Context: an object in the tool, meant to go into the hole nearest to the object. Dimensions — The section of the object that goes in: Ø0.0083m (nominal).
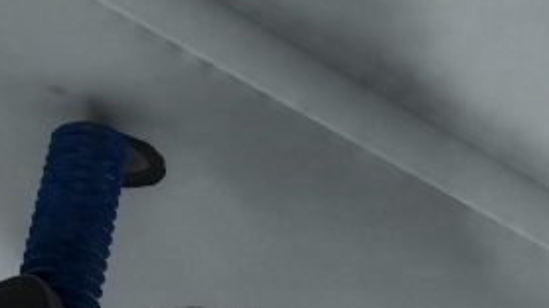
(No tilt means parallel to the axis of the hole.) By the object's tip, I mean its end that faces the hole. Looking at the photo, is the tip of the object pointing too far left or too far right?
It's pointing too far left.
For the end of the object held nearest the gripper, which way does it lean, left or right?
right
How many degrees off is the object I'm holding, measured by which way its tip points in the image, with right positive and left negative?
-4°
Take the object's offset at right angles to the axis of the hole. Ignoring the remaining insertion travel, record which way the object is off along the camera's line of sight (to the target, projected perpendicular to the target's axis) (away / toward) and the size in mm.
Toward, 9.5 mm
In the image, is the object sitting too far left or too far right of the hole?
Left
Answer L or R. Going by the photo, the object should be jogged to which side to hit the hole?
R
